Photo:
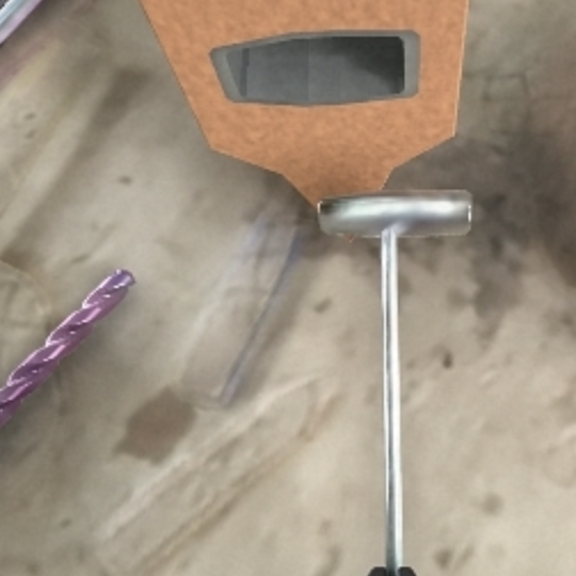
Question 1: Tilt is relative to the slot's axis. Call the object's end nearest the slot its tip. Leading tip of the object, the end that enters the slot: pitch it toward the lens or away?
Away

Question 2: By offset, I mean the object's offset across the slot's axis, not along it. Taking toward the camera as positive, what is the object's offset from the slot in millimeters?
-12.5 mm

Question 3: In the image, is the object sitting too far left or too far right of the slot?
Right
